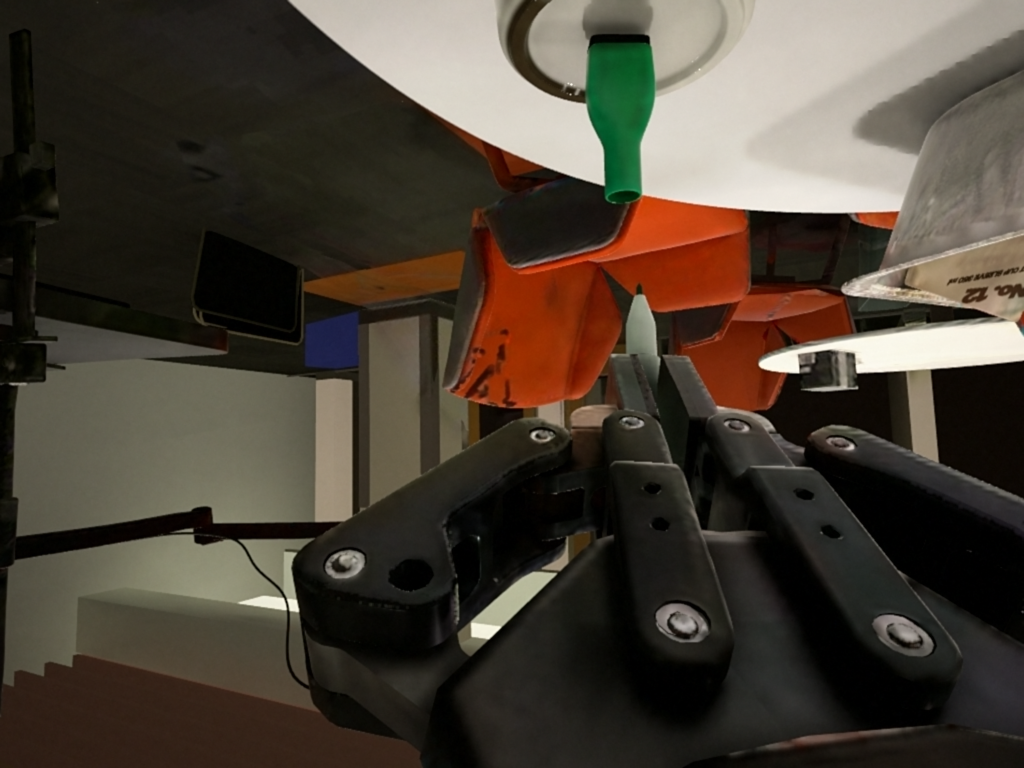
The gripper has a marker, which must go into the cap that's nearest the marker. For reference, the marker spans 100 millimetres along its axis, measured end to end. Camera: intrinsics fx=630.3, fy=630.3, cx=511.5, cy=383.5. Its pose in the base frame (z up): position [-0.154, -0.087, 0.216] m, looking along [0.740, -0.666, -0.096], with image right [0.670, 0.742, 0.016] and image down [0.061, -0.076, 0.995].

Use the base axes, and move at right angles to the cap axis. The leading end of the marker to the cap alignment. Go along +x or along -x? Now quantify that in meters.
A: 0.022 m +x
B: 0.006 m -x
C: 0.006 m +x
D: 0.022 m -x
B
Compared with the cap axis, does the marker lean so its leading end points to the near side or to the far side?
far side
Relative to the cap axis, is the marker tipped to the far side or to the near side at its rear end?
near side
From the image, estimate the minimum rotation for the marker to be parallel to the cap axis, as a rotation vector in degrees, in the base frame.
[7, 12, 0]
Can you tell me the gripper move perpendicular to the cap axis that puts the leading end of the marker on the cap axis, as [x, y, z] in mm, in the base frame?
[-6.4, -0.3, 0.0]
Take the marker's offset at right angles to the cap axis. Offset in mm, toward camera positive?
-5 mm
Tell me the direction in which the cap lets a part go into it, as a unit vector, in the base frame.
[0.00, 0.00, -1.00]
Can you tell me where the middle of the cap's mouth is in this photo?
(623, 196)
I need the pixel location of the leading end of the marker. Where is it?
(639, 281)
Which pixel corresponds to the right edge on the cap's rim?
(640, 195)
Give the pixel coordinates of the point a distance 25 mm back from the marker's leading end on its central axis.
(641, 360)
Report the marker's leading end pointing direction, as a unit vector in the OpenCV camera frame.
[0.03, -0.95, 0.32]
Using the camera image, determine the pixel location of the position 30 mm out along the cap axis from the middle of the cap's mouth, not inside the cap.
(627, 297)
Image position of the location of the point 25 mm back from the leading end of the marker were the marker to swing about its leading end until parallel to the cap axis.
(642, 365)
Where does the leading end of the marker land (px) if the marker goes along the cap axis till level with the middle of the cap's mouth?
(636, 202)
